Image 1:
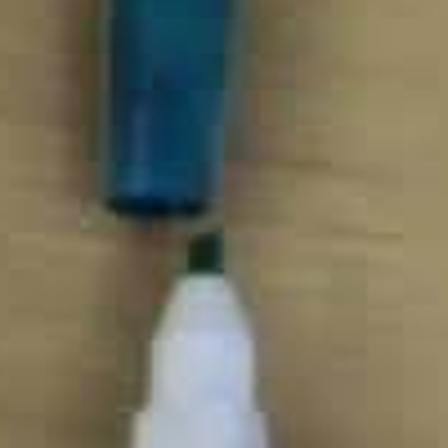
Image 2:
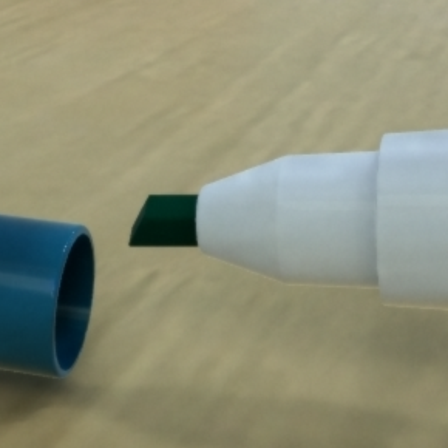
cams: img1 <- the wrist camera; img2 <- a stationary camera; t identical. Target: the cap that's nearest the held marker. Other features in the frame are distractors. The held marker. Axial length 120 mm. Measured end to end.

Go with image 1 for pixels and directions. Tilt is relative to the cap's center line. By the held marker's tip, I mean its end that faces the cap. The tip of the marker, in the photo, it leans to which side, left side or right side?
left
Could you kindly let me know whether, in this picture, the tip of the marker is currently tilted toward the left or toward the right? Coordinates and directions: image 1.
The tip is tilted toward the left.
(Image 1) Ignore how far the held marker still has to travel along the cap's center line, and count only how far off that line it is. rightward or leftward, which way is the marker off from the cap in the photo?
rightward
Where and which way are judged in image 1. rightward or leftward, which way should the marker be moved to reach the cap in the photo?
leftward
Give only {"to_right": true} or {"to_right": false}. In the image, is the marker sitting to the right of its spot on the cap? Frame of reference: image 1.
{"to_right": true}
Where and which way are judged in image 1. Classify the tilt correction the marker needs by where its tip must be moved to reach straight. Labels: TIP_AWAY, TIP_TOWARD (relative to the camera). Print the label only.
TIP_TOWARD
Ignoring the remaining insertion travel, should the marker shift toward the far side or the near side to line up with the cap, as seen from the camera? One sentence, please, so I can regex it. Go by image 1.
It should shift toward the far side.
